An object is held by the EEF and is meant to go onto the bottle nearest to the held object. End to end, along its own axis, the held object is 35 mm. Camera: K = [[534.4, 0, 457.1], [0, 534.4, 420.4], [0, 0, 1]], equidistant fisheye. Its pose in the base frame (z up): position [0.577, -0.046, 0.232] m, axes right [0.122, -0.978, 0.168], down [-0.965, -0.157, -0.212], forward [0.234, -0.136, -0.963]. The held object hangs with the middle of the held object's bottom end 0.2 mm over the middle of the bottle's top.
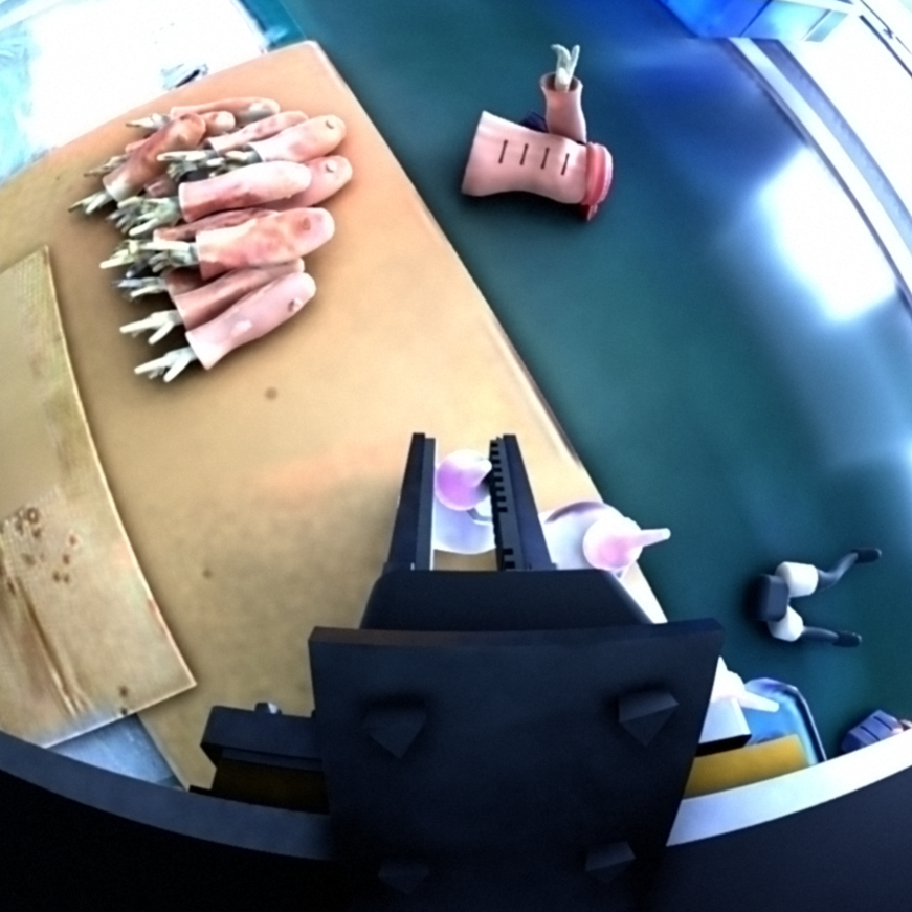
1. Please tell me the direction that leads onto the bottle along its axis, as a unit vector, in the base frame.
[0.00, 0.00, -1.00]
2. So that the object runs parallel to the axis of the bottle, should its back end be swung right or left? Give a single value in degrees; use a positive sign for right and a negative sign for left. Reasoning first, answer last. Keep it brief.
Leading end at [460, 482]
30 mm back along its center line: [479, 468]
If it were straight, that would be at [481, 470]
The difference has a component of 1.6 px left
At about 4.02 px/mm, that's 1.6 / 4.02 = 0.4 mm
Its back end leans asin(0.4 / 30) = 1° that way, so its leading end points right
Answer: +1
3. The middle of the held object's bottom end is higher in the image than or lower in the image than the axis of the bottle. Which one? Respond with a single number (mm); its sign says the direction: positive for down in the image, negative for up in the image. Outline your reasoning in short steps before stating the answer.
Leading end at [460, 482], bottle at [488, 501]
Gap along the axis ≈ 0.2 mm
Pushed straight on, it lands at [459, 482]
Its miss has a component of 18.1 px up in the image
Scale that way ≈ 3.33 px/mm
Offset = 18.1 / 3.33 = 5.4 mm
Answer: -5.4
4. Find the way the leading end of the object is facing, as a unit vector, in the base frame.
[-0.01, -0.01, -1.00]
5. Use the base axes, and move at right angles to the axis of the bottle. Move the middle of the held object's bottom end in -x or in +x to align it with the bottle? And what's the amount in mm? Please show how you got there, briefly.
Move right ≈ 8.6 mm, along [0.12, -0.99, 0.00]
Move down in the image ≈ 5.4 mm, along [-0.99, -0.12, 0.00]
x: 8.6 × 0.12 + 5.4 × -0.99 = -4.3 mm
Answer: -x, 4.3 mm
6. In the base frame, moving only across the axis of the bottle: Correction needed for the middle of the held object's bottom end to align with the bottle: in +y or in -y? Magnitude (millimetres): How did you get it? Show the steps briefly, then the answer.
Move right ≈ 8.6 mm, along [0.12, -0.99, 0.00]
Move down in the image ≈ 5.4 mm, along [-0.99, -0.12, 0.00]
y: 8.6 × -0.99 + 5.4 × -0.12 = -9.2 mm
Answer: -y, 9.2 mm
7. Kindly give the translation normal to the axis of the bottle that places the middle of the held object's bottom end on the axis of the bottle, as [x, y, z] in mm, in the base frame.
[-4.3, -9.3, 0.0]
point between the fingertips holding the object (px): [463, 454]
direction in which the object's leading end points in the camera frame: [-0.16, 0.23, 0.96]
